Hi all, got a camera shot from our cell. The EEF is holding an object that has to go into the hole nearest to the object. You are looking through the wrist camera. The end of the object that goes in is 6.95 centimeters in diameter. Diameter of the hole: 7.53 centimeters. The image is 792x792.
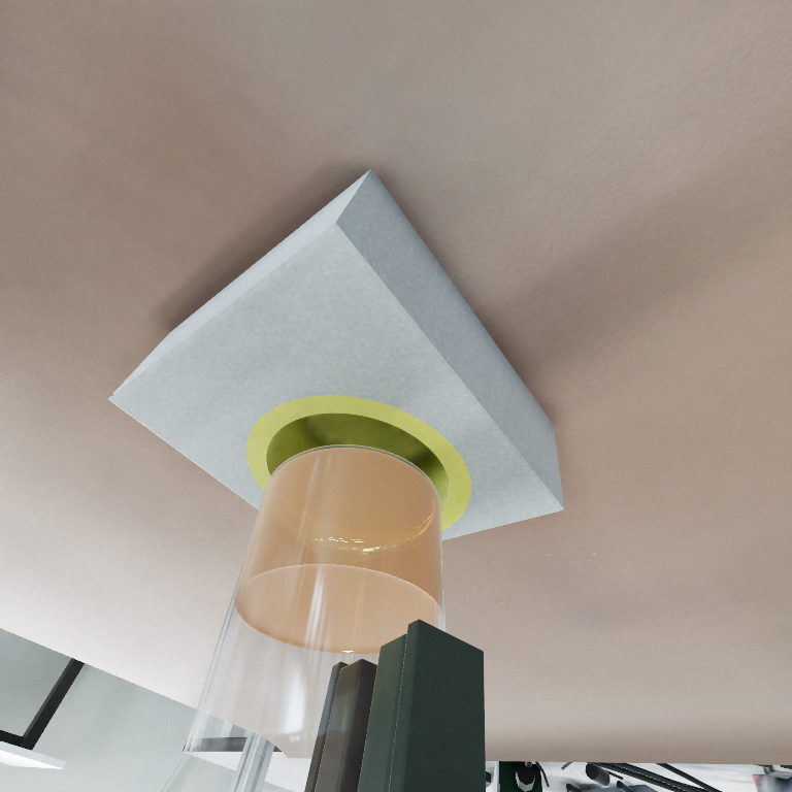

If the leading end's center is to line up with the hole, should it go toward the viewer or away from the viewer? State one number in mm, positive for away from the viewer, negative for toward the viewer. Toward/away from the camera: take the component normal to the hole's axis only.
-4.1

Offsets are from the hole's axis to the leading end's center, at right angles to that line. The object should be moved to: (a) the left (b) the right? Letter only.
a

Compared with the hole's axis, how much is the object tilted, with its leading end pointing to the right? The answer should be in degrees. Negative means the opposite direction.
-6.8

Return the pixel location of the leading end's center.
(354, 496)

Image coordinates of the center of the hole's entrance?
(356, 480)

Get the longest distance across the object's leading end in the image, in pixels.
165

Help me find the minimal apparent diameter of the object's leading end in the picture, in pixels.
98

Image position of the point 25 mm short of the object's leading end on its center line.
(346, 554)

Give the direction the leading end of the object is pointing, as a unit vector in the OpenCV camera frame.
[0.04, -0.67, 0.74]

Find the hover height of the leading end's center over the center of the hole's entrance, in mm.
5.0

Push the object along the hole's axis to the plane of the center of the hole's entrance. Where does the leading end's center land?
(357, 486)
